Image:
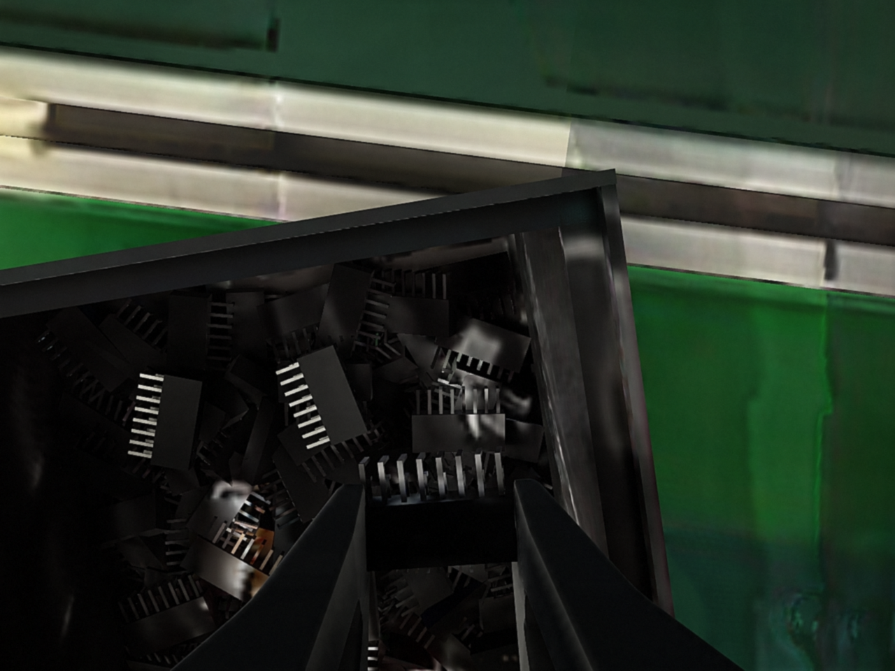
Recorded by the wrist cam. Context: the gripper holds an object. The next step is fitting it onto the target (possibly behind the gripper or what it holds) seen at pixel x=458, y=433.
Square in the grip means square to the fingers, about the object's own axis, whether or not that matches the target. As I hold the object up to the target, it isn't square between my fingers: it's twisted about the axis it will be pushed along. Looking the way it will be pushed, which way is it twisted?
Counterclockwise

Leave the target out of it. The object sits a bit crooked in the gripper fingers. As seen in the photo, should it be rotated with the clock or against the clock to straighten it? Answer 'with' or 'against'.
with

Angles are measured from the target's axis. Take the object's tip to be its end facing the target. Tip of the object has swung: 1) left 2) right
2

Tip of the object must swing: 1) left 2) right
1

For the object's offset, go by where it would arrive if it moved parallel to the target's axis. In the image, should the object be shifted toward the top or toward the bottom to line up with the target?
Toward the bottom

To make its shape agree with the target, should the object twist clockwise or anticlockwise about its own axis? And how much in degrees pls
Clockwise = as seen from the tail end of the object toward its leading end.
5° clockwise
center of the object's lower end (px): [438, 502]
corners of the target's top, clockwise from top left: [411, 414], [505, 413], [505, 451], [412, 453]
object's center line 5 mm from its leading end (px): [433, 513]
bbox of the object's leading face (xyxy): [361, 446, 518, 558]
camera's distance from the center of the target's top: 19.2 cm
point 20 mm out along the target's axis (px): [459, 457]
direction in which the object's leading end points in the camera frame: [0.11, -0.09, 0.99]
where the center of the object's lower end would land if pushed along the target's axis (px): [442, 394]
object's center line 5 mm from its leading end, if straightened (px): [437, 515]
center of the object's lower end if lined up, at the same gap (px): [464, 566]
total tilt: 6°
